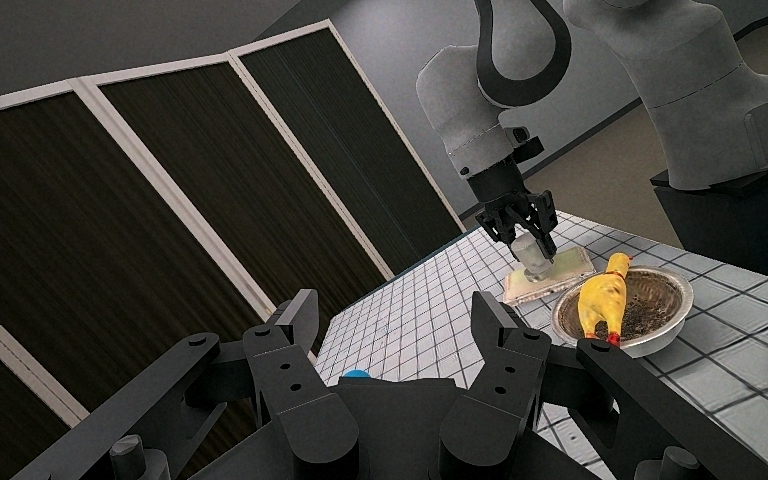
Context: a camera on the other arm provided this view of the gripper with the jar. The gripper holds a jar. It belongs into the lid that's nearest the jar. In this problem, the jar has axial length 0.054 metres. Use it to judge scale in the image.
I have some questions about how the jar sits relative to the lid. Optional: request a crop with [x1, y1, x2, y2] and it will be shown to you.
[500, 220, 600, 320]
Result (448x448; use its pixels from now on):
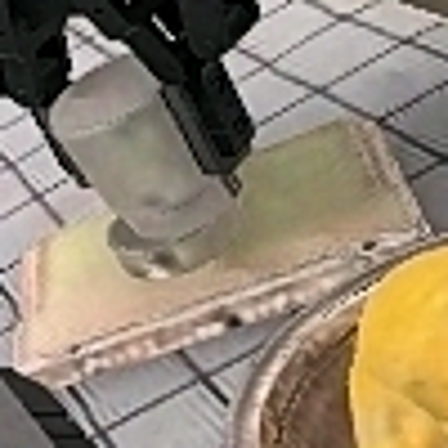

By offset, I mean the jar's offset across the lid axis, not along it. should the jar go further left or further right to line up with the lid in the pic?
further left

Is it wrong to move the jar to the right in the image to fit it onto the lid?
Yes

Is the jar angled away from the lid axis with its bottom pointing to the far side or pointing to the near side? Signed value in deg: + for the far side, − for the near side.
3

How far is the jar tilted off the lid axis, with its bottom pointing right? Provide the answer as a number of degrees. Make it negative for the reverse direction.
3

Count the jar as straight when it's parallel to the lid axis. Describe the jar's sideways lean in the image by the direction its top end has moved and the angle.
Left, 3°

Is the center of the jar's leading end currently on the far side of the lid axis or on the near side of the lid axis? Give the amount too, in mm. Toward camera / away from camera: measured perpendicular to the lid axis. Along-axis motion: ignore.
Unclear from this view: somewhere between 12 mm to the near side and 3 mm to the far side. I'd look again from closer, or from another side.
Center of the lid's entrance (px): [165, 214]
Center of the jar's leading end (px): [185, 200]
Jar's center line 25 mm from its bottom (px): [149, 149]
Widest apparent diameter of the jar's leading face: 121 px
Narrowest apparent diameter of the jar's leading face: 59 px
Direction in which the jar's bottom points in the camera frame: [0.62, 0.76, 0.20]
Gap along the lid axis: 6 mm
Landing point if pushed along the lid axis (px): [192, 212]
